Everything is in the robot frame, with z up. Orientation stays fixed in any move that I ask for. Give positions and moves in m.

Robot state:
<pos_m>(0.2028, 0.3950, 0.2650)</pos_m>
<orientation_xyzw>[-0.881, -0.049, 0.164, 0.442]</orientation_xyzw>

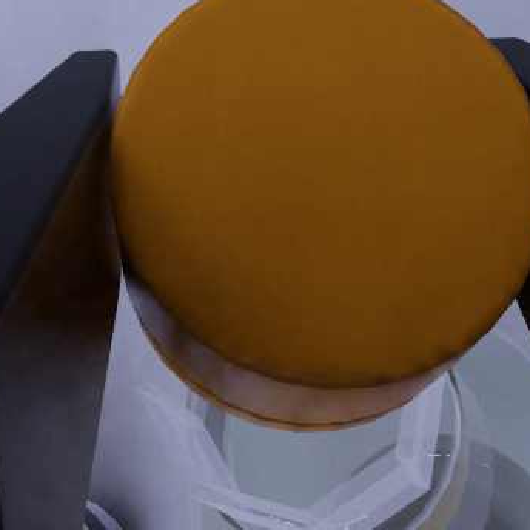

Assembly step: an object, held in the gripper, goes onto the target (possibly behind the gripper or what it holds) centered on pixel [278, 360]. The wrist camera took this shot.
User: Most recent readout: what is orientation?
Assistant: [-0.881, -0.049, 0.164, 0.442]
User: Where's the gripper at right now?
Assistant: (0.2028, 0.3950, 0.2650)
